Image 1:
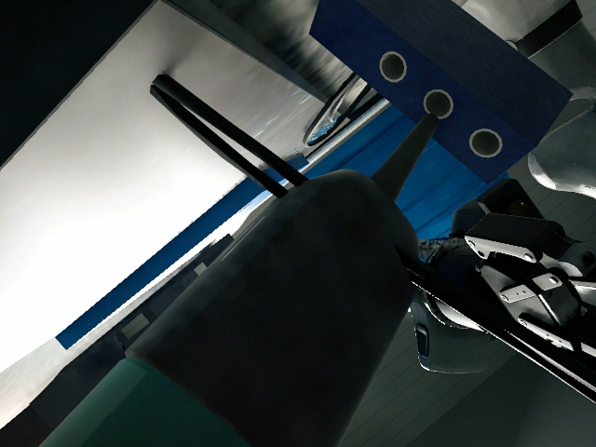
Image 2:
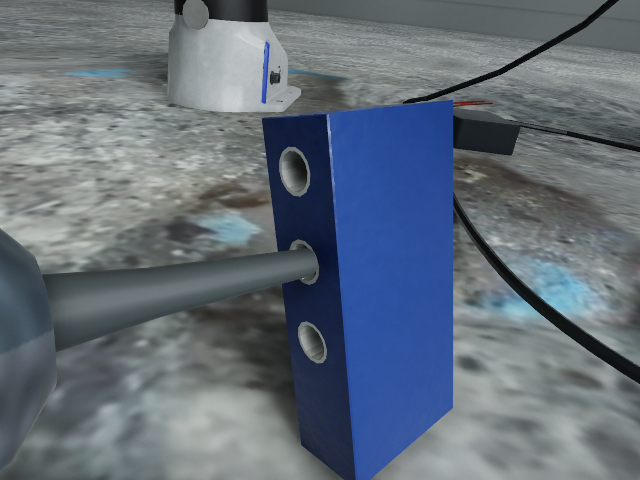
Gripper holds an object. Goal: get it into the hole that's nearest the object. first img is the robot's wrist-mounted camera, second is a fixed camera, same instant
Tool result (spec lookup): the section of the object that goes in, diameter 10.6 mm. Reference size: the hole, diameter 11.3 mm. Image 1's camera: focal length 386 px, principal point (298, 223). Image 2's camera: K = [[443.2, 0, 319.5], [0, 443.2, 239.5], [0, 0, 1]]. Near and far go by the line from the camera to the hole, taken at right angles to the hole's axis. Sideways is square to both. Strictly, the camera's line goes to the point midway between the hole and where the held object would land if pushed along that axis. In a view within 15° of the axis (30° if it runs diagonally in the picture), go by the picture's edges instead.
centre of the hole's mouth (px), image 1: (437, 104)
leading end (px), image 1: (430, 121)
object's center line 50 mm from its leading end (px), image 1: (383, 187)
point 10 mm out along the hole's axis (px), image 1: (427, 114)
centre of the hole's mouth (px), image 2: (303, 262)
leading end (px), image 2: (308, 262)
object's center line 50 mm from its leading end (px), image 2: (111, 301)
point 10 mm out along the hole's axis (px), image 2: (275, 272)
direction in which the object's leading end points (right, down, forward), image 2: [0.77, -0.13, 0.62]
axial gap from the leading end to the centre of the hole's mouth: 3.2 mm
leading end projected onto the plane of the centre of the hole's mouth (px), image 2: (317, 258)
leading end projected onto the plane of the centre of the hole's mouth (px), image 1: (433, 118)

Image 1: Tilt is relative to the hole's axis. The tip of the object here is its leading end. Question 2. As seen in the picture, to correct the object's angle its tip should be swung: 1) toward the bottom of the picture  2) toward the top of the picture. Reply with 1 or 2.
1

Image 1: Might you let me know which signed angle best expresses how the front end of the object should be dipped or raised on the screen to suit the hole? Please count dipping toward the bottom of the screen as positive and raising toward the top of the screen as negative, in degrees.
+7°

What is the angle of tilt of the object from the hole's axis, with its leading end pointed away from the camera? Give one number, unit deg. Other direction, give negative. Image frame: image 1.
3

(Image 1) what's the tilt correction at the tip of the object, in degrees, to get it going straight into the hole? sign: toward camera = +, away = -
+3°

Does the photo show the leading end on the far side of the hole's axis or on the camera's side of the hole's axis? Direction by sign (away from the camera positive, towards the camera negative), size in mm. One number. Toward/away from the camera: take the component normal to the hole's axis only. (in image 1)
5.9

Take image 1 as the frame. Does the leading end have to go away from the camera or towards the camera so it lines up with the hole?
towards

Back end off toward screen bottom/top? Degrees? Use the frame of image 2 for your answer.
Toward screen top, 7°

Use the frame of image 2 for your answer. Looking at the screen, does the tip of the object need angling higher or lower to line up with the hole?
Higher
